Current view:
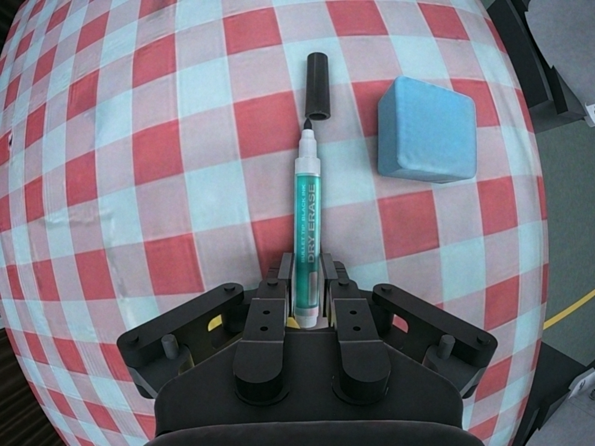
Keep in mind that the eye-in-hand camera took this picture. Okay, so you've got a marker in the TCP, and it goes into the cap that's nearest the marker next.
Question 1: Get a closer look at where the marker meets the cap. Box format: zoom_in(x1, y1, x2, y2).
zoom_in(250, 80, 350, 180)
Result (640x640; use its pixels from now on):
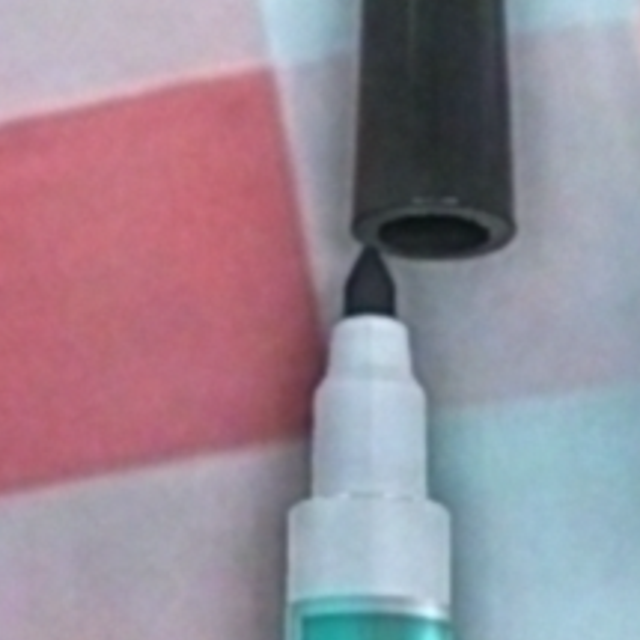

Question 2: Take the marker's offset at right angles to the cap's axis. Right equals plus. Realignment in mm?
6.1 mm

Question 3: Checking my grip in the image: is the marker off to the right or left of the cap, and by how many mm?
Left, 6.1 mm

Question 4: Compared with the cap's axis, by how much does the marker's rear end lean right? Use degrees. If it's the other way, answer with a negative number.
1

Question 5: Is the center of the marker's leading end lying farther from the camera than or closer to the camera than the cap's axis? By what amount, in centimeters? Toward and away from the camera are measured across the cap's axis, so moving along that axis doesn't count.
0.01 cm farther

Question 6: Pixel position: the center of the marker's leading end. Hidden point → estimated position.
(369, 247)

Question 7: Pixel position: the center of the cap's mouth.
(433, 234)

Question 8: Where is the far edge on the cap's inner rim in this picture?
(432, 253)

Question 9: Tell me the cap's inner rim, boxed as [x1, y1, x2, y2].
[377, 213, 490, 253]

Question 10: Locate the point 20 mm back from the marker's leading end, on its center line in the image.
(369, 445)

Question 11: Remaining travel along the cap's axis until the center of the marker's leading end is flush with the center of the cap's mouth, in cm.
0.14 cm

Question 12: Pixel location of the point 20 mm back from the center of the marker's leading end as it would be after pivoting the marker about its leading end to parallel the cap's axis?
(367, 445)

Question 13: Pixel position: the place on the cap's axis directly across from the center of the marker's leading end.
(433, 247)

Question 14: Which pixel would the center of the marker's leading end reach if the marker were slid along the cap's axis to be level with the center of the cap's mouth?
(370, 233)
